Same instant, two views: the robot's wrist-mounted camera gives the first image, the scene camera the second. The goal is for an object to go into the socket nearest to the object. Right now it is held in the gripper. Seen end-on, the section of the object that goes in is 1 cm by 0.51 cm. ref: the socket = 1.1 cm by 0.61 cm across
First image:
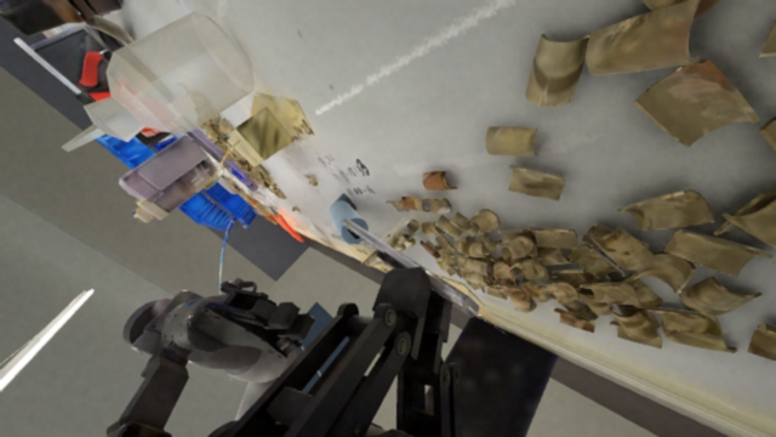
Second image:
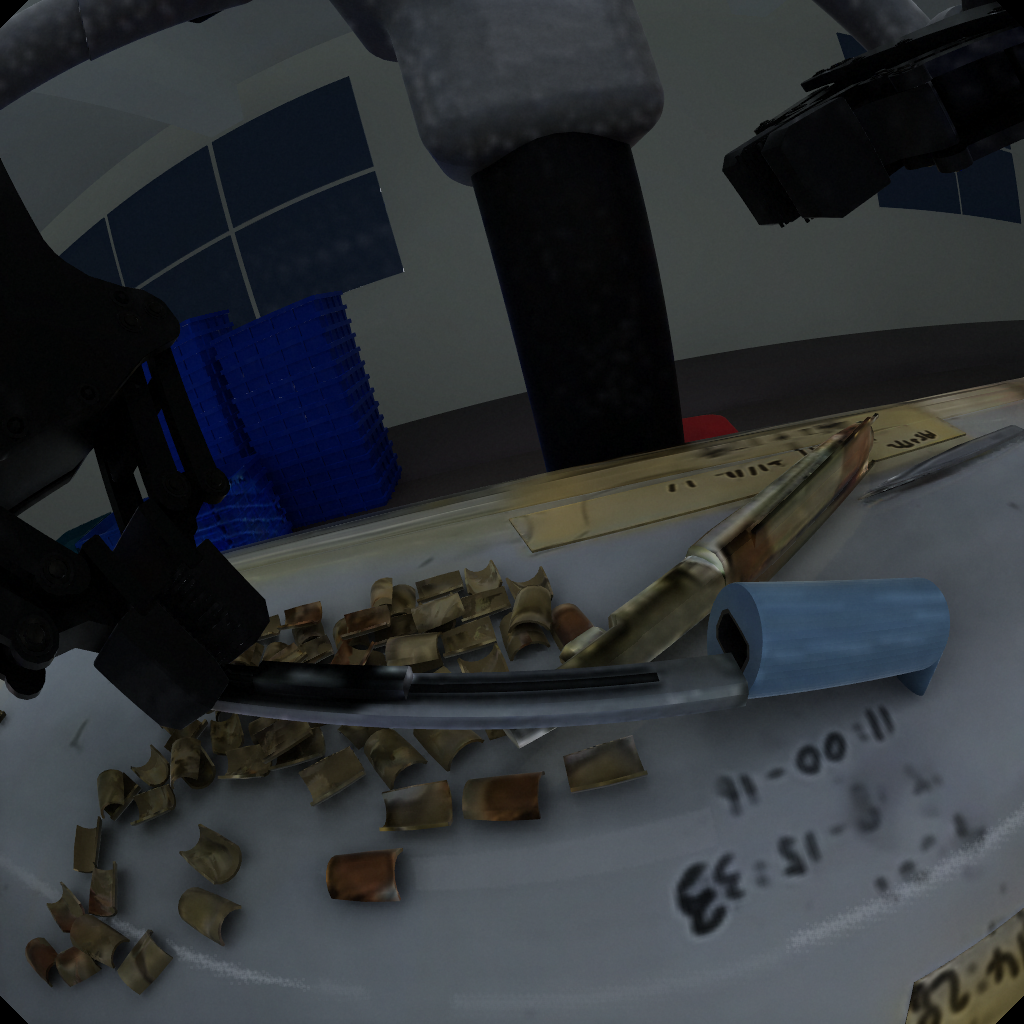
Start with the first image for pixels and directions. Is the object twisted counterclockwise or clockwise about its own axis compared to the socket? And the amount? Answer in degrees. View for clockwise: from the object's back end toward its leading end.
Counterclockwise, 8°
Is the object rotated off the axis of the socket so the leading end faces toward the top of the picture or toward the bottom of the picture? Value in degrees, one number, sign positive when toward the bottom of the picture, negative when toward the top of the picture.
+2
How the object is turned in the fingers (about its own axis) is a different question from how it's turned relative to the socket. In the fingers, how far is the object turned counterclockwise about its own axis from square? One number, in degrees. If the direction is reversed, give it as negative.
+6
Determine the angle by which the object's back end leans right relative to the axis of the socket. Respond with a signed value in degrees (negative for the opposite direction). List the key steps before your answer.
Leading end at x=348, y=224
50 mm back along its center line: x=384, y=248
If it were straight, that would be at x=371, y=255
The difference has a component of 13.4 px right
At about 1.82 px/mm, that's 13.4 / 1.82 = 7.4 mm
Its back end leans asin(7.4 / 50) = 9° that way, so its leading end points left
Final answer: +9
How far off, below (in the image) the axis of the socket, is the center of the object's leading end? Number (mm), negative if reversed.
-7.1
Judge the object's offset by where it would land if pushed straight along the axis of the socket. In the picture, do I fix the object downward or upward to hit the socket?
Fix it downward in the picture.
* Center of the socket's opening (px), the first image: x=355, y=231
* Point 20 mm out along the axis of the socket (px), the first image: x=363, y=242
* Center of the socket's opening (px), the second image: x=731, y=641
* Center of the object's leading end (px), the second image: x=736, y=679
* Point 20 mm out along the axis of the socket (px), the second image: x=621, y=645
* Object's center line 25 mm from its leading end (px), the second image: x=578, y=696
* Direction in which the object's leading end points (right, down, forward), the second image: [1.00, -0.06, -0.06]
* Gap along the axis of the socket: 2.7 mm
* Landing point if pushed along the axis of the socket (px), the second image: x=751, y=677
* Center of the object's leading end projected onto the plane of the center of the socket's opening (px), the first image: x=347, y=223
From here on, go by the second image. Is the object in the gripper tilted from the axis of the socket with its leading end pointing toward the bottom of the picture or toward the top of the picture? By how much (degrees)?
Up, 4°
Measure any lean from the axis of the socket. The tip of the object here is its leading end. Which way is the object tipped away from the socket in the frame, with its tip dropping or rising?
rising
